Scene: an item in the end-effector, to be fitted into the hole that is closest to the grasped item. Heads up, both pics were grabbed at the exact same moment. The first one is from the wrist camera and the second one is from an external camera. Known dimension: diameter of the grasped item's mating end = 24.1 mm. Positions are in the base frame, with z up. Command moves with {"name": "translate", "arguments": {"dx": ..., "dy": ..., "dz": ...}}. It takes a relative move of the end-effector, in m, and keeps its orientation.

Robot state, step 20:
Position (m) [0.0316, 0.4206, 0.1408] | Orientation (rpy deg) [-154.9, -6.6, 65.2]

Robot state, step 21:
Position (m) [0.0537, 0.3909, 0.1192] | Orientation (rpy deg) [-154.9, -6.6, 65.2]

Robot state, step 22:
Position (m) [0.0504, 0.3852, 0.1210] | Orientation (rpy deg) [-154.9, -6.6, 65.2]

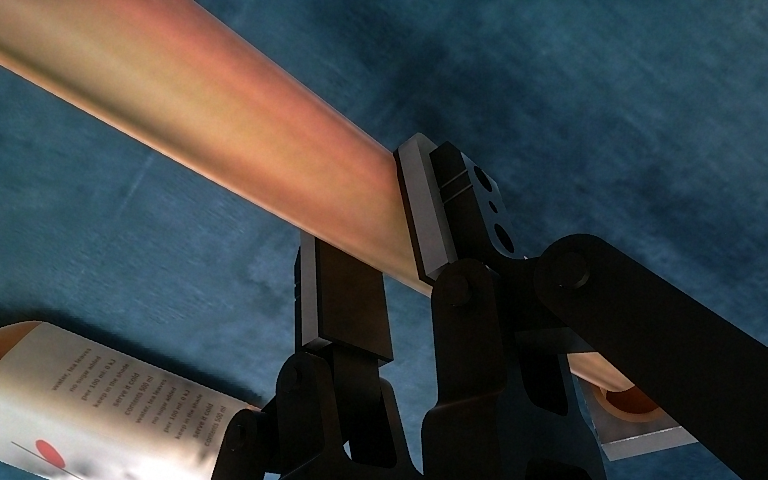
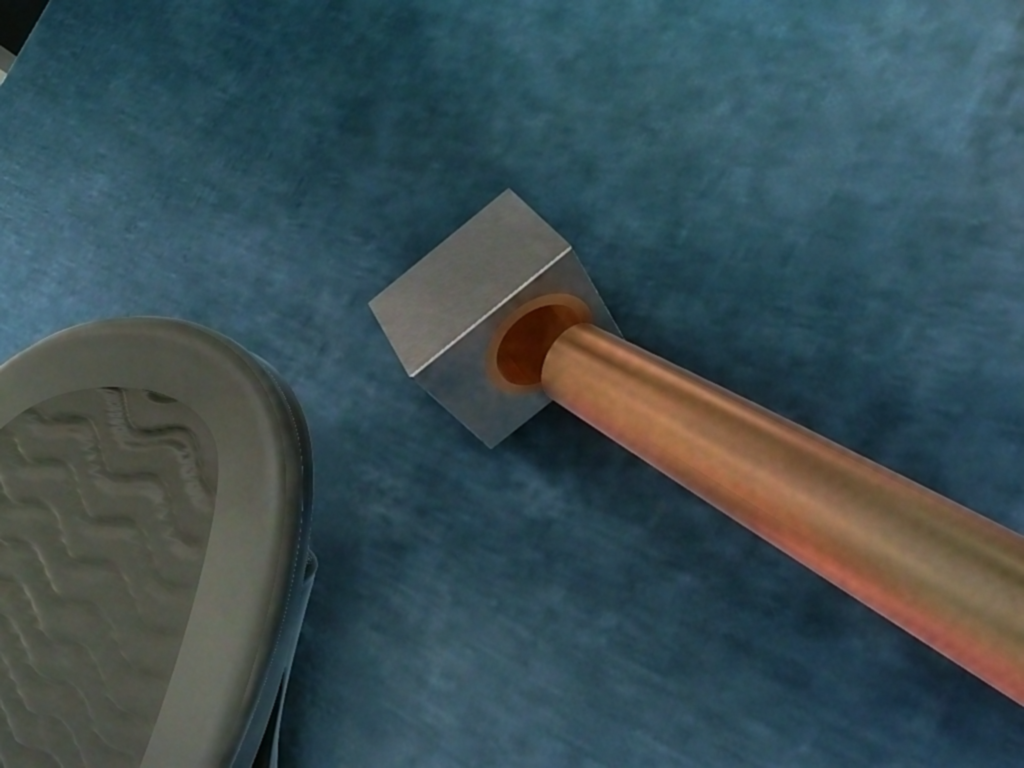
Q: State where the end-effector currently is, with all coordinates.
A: [0.0504, 0.3852, 0.1210]
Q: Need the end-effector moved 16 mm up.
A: {"name": "translate", "arguments": {"dx": 0.0000, "dy": 0.0000, "dz": 0.0160}}
